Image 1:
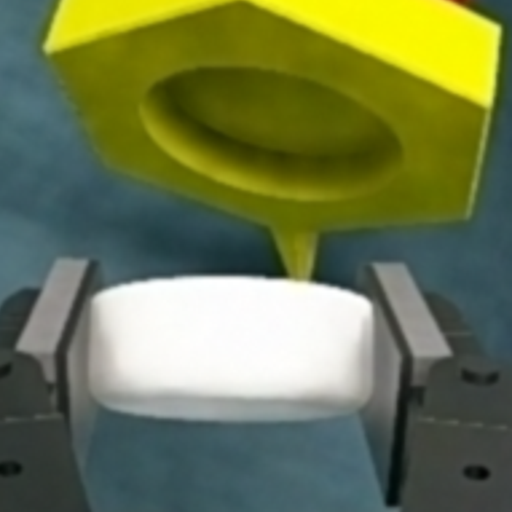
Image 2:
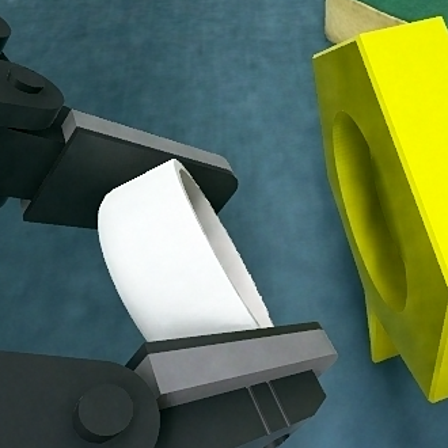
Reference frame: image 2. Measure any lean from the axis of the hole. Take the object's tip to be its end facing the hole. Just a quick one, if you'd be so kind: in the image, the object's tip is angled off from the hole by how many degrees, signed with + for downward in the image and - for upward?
-13°
